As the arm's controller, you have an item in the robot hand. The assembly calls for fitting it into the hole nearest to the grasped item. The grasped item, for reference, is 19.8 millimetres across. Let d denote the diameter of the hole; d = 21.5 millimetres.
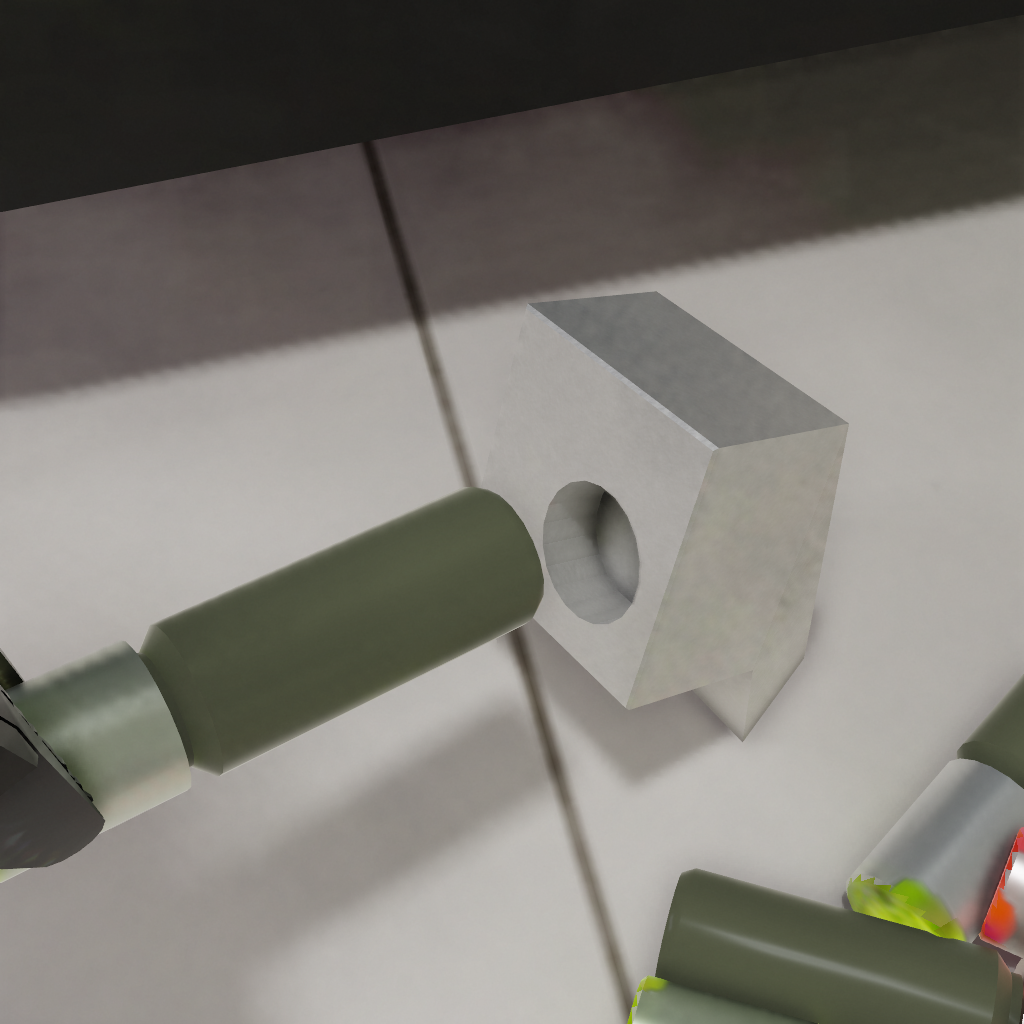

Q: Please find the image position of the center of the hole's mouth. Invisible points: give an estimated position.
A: (589, 553)
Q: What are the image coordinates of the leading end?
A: (505, 550)
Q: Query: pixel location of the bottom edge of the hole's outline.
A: (605, 624)
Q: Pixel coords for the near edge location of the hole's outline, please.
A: (637, 542)
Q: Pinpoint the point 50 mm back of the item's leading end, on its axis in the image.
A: (159, 712)
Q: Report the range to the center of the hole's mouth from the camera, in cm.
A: 22.3 cm
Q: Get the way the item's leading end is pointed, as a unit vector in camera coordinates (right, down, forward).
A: [0.82, -0.37, 0.43]
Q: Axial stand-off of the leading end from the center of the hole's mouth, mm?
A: 23 mm
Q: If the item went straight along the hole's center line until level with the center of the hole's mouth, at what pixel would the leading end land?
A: (632, 522)
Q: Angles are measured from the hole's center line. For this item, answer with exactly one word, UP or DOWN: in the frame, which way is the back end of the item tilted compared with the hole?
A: DOWN
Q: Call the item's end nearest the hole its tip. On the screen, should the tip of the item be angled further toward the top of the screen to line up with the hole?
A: No
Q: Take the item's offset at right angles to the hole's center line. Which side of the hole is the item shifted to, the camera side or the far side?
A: The camera side, 11 mm.
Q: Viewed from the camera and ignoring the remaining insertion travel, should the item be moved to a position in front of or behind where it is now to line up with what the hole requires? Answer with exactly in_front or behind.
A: behind
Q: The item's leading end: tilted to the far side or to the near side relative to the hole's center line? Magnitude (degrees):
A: near side, 11°
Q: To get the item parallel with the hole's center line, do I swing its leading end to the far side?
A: yes
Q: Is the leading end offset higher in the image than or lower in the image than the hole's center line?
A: higher
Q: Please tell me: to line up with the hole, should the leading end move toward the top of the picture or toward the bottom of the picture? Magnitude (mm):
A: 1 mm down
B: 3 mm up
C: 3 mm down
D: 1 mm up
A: C
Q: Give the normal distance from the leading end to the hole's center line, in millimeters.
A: 11 mm
